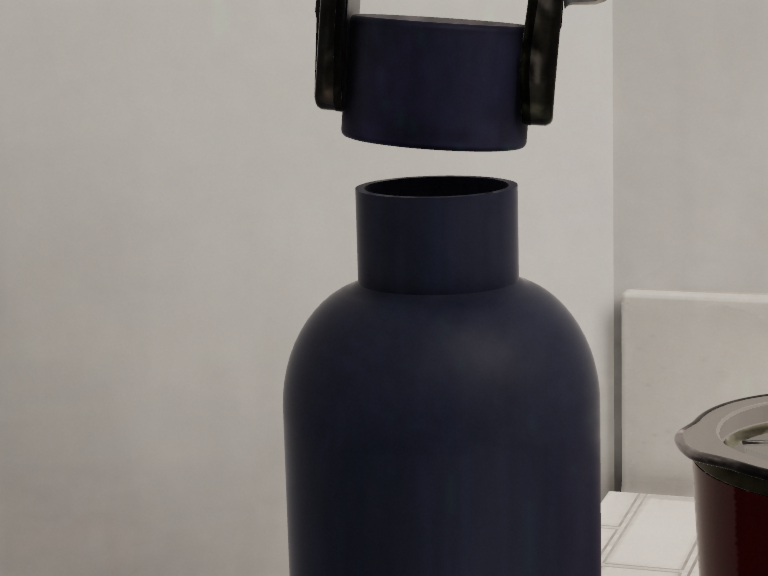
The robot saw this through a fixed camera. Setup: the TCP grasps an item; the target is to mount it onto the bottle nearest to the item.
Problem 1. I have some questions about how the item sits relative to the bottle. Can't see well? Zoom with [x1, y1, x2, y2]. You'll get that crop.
[260, 0, 550, 290]
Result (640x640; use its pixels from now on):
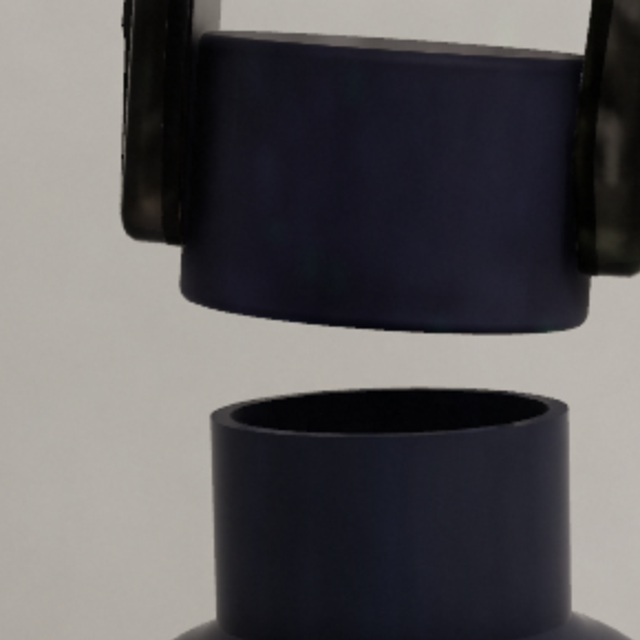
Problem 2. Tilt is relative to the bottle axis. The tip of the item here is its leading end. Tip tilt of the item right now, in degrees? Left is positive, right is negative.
+5°
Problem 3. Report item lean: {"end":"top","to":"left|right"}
{"end":"top","to":"right"}
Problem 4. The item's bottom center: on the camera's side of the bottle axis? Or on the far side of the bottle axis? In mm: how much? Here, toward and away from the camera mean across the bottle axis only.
10.3 mm to the far side
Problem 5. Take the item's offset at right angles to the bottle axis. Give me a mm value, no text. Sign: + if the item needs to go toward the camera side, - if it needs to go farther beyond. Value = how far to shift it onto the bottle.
10.3
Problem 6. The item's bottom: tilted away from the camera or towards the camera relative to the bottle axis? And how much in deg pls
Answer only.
1 degree towards
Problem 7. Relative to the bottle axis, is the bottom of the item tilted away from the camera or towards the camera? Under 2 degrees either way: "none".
none
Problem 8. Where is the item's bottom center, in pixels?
(382, 311)
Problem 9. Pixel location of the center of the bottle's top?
(389, 410)
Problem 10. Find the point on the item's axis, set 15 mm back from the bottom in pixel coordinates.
(392, 166)
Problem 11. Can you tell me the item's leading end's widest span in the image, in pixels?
408
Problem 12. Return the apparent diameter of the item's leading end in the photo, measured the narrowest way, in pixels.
39
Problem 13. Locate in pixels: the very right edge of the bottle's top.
(570, 406)
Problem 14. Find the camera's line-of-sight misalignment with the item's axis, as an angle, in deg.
85
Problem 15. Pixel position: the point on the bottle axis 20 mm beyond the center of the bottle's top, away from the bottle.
(384, 213)
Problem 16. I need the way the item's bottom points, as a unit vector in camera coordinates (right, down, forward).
[-0.06, 0.98, 0.17]
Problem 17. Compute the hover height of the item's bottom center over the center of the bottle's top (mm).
9.0
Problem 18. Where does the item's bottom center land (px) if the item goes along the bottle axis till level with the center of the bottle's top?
(384, 397)
